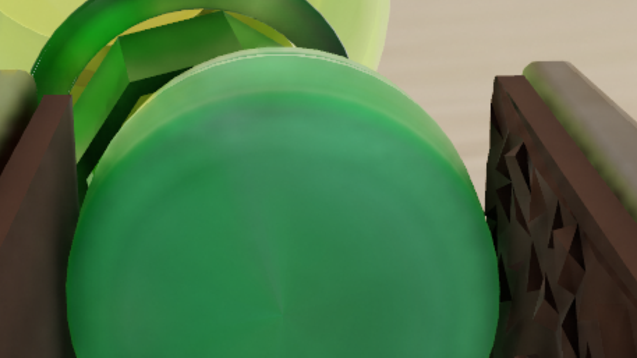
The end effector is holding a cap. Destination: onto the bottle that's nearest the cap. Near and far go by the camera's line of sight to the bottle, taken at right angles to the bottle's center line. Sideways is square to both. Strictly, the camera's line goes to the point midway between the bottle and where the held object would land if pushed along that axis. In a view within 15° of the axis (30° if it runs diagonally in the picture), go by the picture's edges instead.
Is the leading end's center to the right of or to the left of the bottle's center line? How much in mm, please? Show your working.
Leading end at (279, 226), bottle at (217, 192)
Gap along the axis ≈ 7.1 mm
Pushed straight on, it lands at (262, 187)
Its miss has a component of 42.9 px right
Scale that way ≈ 11.98 px/mm
Offset = 42.9 / 11.98 = 3.6 mm
Answer: Right, 3.6 mm
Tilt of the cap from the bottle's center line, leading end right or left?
Right
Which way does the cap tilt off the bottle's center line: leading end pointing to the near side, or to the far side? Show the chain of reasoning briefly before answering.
Leading end at (279, 226)
10 mm back along its center line: (281, 280)
If it were straight, that would be at (310, 292)
The difference has a component of 19.8 px to the near side
At about 12.11 px/mm, that's 19.8 / 12.11 = 1.6 mm
Its rear end leans asin(1.6 / 10) = 9° that way, so its leading end points to the far side
Answer: Far side
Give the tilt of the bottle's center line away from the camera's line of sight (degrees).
28°
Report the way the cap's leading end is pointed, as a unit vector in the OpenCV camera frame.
[0.01, -0.24, 0.97]
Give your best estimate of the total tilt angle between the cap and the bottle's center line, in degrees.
13°
